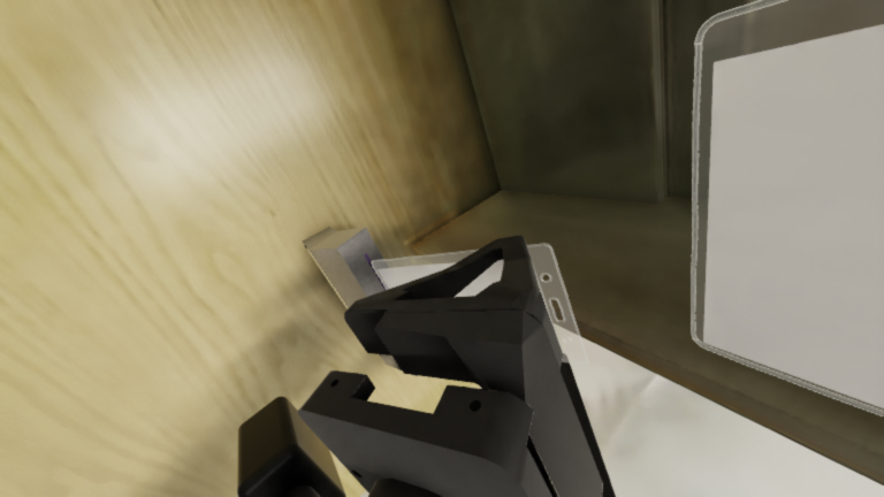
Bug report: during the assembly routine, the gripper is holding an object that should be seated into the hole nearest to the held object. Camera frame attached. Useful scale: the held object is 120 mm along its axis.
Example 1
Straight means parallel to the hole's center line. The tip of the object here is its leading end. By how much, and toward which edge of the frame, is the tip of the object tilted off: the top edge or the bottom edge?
5.3° toward the bottom edge
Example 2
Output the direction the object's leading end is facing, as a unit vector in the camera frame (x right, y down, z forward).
[-0.78, 0.09, 0.62]
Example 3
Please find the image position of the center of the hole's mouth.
(396, 305)
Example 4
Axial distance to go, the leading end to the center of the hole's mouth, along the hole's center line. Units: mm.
4 mm
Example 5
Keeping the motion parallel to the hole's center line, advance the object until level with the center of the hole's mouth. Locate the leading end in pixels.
(392, 304)
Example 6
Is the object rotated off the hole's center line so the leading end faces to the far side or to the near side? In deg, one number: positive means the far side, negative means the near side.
-4.0
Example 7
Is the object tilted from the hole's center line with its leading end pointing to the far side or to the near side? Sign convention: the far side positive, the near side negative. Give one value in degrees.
-4.0
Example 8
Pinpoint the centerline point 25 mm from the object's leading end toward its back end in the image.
(421, 305)
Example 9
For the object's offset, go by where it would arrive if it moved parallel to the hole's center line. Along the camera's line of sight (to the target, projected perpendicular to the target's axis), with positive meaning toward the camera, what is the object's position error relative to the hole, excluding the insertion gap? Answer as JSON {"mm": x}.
{"mm": 4}
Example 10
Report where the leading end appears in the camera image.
(395, 305)
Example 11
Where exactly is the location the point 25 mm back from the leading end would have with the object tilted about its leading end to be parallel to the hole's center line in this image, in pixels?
(419, 309)
